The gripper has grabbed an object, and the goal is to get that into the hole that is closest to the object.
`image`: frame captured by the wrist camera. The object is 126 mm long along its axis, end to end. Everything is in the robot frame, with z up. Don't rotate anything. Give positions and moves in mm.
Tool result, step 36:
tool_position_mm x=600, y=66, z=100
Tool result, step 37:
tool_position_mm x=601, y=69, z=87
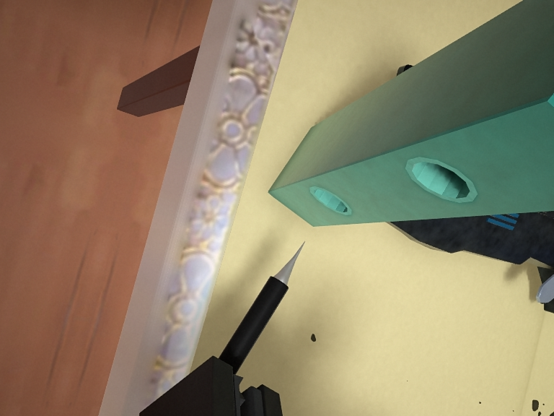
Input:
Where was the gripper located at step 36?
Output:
x=600, y=66, z=100
